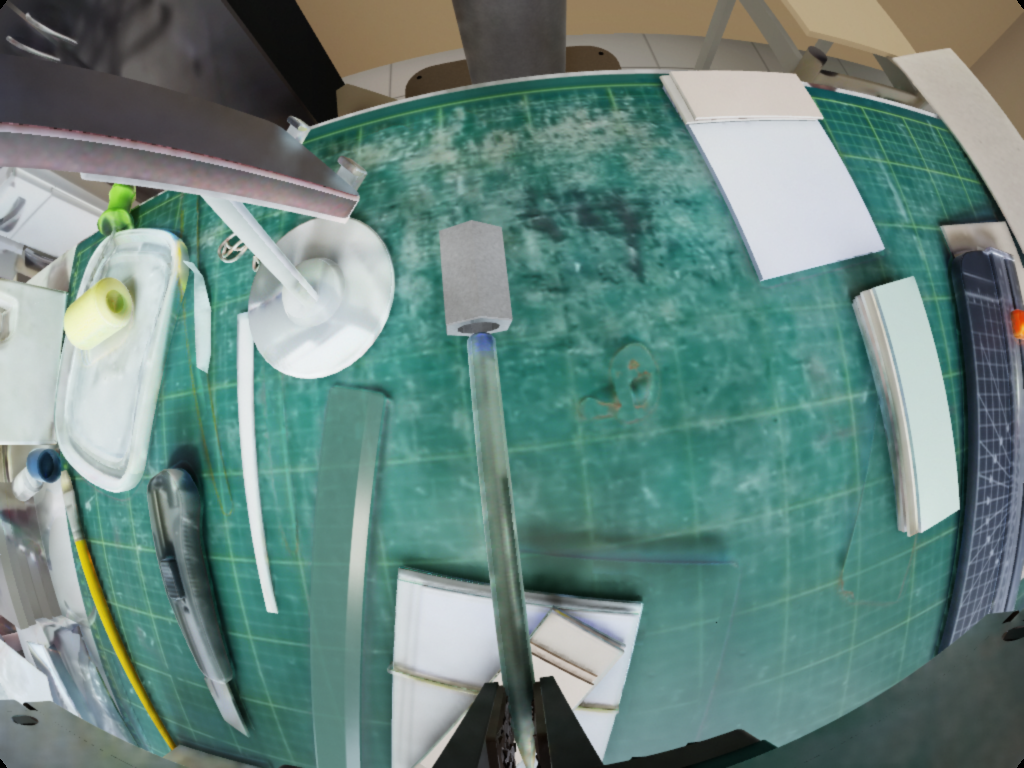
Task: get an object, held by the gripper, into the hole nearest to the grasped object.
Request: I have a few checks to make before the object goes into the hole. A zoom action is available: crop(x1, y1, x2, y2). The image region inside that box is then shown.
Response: crop(420, 260, 560, 400)
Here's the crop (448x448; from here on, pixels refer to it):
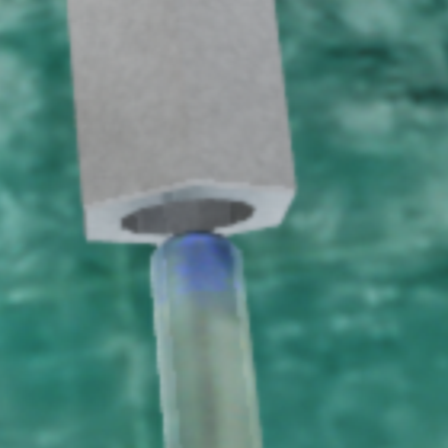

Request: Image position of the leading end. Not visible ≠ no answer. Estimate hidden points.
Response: (194, 247)

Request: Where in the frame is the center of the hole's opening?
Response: (187, 217)

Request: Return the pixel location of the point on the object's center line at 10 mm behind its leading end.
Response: (203, 335)

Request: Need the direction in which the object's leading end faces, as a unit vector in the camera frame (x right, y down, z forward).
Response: [-0.11, -0.93, 0.35]

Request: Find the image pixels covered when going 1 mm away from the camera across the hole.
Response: 2.2

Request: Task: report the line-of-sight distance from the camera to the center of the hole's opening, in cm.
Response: 15.6 cm

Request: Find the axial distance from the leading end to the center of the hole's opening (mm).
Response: 5.8

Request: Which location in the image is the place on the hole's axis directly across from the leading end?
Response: (192, 268)

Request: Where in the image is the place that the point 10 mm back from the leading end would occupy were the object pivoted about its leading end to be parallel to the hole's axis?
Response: (204, 342)

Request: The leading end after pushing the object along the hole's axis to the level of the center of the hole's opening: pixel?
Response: (189, 193)

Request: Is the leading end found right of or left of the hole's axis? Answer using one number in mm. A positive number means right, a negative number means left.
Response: +0.4

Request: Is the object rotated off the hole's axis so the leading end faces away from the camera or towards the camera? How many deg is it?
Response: 14 degrees away

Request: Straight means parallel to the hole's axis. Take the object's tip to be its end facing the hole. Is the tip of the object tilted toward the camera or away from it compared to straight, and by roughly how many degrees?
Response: Away from the camera, 14°

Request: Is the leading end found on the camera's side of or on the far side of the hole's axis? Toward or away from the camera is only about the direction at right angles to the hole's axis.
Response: Camera's side

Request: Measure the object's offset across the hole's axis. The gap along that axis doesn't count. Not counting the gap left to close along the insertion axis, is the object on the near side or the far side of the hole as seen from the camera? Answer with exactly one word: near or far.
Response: near
